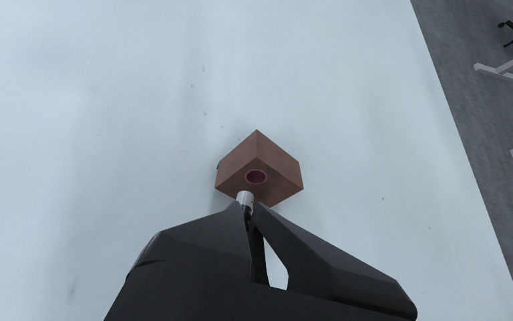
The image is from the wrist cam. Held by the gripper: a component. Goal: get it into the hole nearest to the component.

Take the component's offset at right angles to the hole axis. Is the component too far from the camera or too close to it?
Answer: Too far from the camera, by 1.5 mm.
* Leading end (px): [245, 194]
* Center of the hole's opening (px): [255, 177]
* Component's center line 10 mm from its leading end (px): [243, 208]
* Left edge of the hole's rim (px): [246, 176]
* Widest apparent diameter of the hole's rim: 19 px
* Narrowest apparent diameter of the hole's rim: 13 px
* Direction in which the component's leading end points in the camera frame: [0.11, -0.69, 0.72]
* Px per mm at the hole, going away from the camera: 1.0
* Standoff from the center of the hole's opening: 13.1 mm
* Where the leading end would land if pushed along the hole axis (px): [246, 178]
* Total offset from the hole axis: 6.1 mm
